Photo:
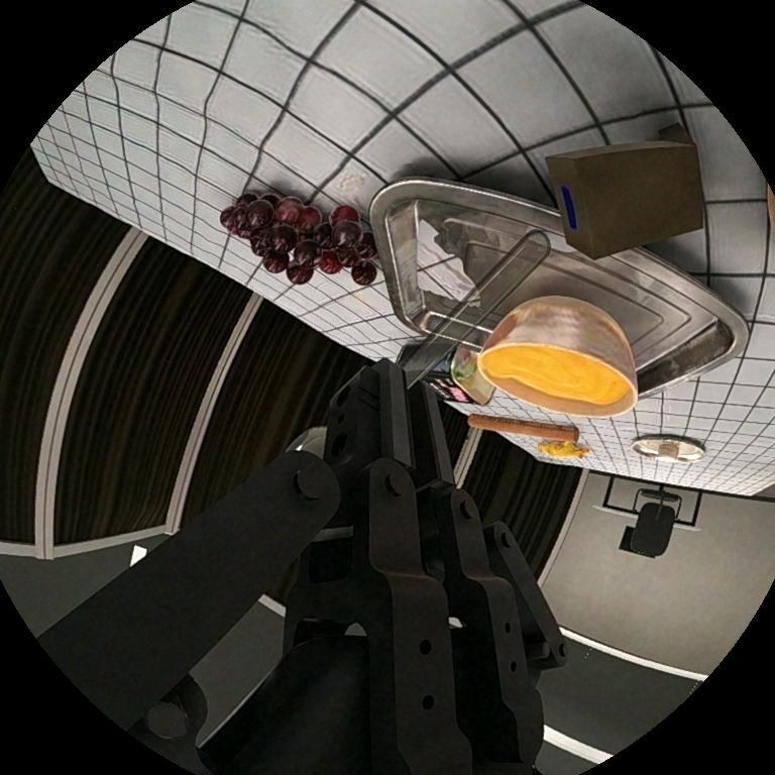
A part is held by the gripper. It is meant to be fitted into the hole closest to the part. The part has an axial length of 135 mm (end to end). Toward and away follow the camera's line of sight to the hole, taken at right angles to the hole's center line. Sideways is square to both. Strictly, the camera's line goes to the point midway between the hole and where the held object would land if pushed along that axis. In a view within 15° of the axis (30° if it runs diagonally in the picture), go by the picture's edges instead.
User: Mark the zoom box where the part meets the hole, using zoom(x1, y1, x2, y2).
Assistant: zoom(390, 190, 580, 380)
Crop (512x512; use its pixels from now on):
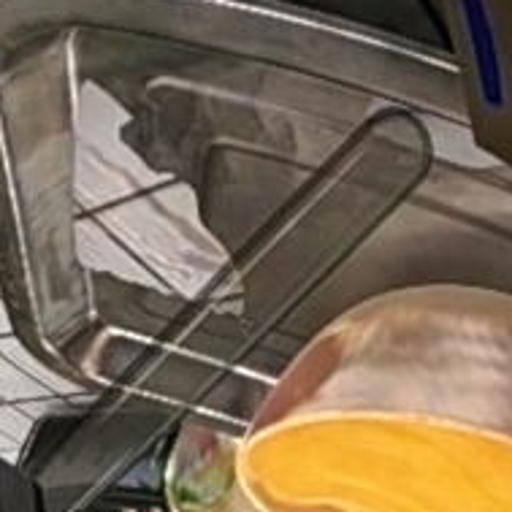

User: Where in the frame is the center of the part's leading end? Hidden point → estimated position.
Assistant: [424, 122]

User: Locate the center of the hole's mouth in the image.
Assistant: [484, 50]

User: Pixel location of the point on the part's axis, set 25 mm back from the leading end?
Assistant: [273, 276]

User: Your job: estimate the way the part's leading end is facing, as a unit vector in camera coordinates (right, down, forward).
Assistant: [0.64, -0.65, -0.40]

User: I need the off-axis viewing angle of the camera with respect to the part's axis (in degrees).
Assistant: 71

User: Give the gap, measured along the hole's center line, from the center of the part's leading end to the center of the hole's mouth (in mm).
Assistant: 11.3

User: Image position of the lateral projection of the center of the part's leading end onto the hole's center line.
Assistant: [401, 74]

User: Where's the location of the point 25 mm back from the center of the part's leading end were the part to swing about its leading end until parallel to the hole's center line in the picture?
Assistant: [218, 193]

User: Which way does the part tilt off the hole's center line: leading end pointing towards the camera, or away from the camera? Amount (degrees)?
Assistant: 1° towards

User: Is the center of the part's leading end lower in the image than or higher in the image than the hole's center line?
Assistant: lower

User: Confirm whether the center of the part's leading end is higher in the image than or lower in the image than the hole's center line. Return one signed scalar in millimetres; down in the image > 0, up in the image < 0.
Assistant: 5.8

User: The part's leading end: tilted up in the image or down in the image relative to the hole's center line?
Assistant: up

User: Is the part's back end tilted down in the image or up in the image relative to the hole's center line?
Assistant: down

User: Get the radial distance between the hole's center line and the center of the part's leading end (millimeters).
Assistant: 5.9
